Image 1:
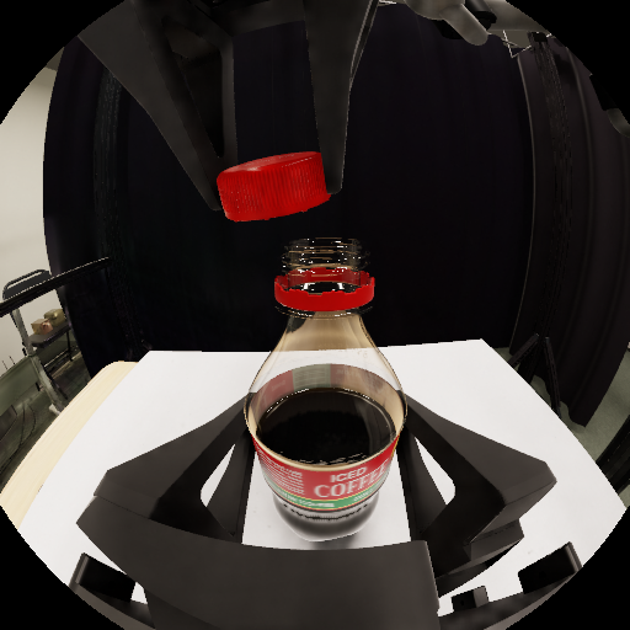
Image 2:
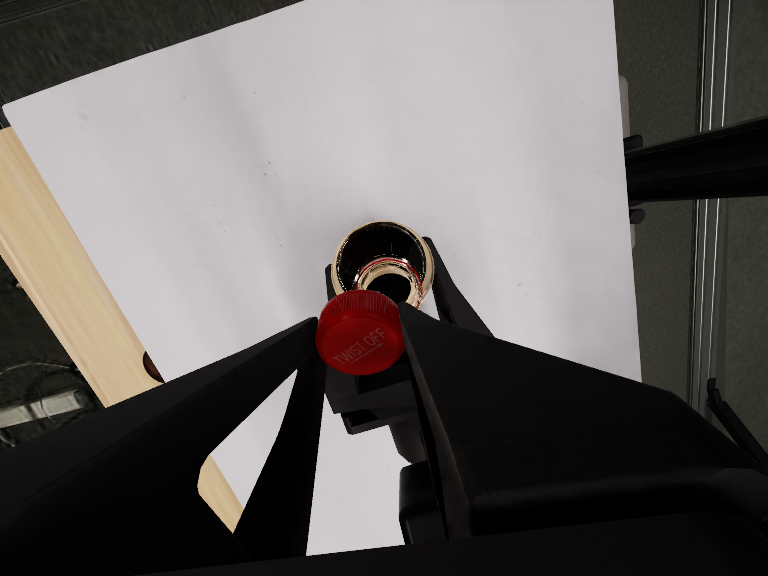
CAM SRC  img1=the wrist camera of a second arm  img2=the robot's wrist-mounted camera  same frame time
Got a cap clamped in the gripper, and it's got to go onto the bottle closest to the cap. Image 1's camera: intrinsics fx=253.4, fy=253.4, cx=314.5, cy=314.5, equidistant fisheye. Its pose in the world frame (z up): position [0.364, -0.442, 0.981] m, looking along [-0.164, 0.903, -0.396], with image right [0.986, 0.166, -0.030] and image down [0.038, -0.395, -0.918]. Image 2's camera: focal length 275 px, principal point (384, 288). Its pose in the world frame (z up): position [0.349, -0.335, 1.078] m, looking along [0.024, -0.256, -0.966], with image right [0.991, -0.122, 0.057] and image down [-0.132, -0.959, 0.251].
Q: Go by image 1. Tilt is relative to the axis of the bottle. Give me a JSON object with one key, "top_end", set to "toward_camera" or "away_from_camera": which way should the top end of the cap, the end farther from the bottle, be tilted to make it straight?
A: {"top_end": "away_from_camera"}
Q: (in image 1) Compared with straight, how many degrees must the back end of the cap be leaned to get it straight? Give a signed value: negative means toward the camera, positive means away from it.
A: +18°
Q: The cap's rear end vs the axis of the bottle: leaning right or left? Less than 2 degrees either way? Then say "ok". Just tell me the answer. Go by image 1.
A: Left
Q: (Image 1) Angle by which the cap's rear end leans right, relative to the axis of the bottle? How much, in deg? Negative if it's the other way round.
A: -7
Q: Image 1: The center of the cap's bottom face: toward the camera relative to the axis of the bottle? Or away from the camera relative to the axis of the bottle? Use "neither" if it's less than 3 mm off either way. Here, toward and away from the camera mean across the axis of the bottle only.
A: neither
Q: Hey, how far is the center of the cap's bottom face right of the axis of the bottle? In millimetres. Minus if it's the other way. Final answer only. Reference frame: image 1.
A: -12.5
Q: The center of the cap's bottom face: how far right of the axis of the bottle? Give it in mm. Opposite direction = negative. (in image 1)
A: -12.5
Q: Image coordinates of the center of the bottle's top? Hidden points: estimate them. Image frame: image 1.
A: (323, 241)
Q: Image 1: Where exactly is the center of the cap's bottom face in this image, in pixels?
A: (277, 202)
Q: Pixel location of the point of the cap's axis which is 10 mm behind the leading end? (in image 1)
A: (271, 168)
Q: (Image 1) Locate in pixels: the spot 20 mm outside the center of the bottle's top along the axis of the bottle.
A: (321, 173)
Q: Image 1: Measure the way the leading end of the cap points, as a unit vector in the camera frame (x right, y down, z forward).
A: [0.13, 0.74, 0.66]
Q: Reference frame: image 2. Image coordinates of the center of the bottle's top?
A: (390, 300)
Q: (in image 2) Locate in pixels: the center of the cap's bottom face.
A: (361, 322)
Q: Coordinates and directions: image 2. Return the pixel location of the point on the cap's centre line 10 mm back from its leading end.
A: (360, 342)
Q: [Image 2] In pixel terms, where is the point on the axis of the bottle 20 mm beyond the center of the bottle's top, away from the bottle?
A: (395, 317)
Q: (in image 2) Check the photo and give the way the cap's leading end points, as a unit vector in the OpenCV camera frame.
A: [-0.05, -0.55, 0.83]
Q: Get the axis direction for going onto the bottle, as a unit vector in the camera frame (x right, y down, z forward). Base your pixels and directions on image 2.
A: [-0.06, -0.25, 0.97]
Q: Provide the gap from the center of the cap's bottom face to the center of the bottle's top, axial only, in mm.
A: 11.8 mm
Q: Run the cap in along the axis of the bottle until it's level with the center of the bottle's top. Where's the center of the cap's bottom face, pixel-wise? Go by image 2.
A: (362, 311)
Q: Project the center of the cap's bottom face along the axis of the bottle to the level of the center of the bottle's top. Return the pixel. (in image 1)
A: (280, 243)
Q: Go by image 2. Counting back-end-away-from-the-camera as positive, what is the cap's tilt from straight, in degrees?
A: 19 degrees
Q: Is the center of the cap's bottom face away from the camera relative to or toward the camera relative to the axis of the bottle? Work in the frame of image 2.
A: Away
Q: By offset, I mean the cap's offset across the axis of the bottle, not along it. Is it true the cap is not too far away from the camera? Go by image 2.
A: No
